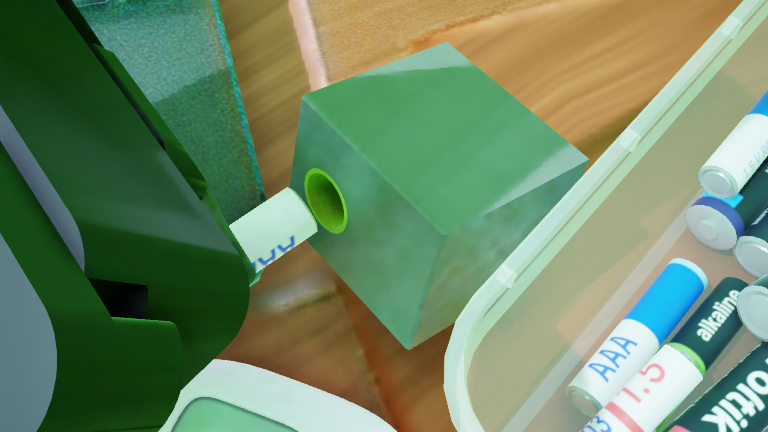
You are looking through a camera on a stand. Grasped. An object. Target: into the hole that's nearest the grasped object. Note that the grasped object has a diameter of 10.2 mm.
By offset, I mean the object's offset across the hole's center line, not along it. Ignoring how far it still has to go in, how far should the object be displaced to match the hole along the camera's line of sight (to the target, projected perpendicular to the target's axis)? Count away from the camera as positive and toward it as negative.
-2.3 mm
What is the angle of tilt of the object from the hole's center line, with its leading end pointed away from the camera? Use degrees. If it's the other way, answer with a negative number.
-19.3
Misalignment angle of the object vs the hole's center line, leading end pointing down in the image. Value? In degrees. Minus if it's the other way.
-9.2
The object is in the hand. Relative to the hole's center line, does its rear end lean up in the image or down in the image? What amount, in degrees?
Down, 9.2°
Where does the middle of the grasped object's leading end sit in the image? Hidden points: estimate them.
[304, 208]
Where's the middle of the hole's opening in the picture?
[325, 201]
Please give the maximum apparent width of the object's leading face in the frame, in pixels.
53 px
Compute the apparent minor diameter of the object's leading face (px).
8 px
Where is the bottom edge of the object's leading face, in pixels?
[319, 230]
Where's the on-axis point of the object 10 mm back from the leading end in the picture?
[260, 237]
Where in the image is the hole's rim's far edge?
[312, 207]
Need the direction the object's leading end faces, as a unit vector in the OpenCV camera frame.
[0.80, -0.55, 0.22]
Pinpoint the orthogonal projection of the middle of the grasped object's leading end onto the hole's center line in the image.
[310, 208]
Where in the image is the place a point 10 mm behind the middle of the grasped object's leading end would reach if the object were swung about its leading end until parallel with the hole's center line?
[260, 227]
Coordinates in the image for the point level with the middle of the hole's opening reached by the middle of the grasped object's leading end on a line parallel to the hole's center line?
[318, 201]
